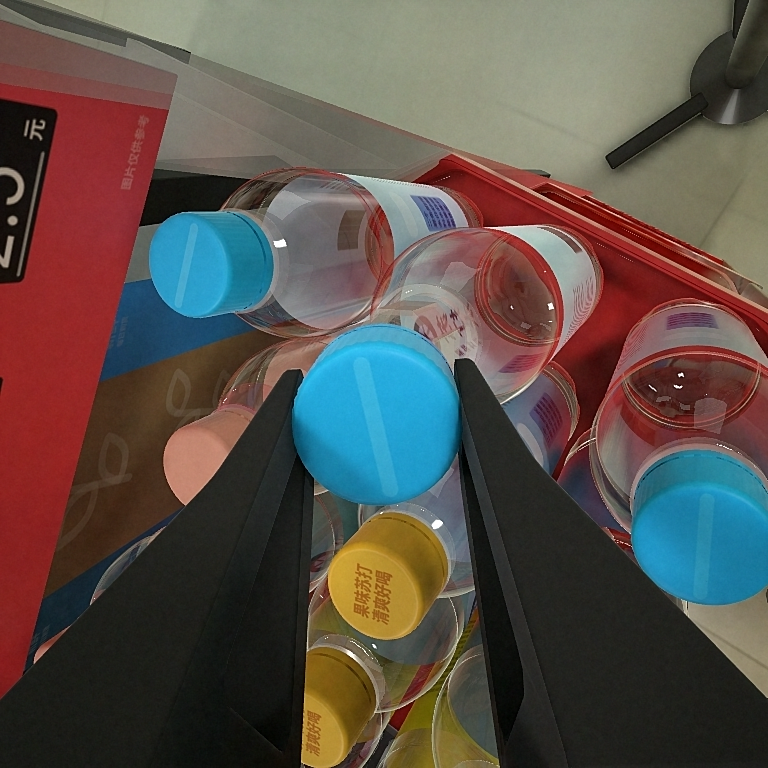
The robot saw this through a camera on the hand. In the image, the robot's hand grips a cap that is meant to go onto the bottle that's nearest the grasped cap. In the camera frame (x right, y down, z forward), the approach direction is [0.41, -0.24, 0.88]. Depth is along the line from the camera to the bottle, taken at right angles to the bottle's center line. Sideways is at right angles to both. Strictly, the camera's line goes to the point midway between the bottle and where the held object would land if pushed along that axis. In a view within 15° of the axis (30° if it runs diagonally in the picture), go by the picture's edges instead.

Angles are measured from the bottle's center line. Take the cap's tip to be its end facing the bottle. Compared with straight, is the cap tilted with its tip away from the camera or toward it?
It's tilted with its tip away from the camera.
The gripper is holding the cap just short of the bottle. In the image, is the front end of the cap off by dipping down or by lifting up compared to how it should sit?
up
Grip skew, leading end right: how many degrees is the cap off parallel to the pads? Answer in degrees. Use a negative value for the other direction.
0
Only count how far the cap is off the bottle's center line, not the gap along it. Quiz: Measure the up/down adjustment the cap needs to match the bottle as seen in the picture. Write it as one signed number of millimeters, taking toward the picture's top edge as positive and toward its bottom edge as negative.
+7.0 mm
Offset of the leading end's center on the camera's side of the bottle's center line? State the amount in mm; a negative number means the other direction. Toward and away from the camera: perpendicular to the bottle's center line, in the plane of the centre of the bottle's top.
8.3
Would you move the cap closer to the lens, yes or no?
No
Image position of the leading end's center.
(381, 398)
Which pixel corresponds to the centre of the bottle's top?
(394, 354)
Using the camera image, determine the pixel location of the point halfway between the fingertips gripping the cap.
(380, 384)
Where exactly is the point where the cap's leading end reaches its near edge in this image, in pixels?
(445, 358)
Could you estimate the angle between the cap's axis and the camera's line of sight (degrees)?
15
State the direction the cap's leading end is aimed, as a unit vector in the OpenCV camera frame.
[0.04, -0.23, 0.97]
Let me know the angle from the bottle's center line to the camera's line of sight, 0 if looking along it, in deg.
26
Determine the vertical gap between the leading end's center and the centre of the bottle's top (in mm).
31.1
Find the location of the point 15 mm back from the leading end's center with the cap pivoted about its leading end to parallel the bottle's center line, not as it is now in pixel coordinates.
(346, 419)
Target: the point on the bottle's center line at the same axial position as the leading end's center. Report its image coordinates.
(333, 384)
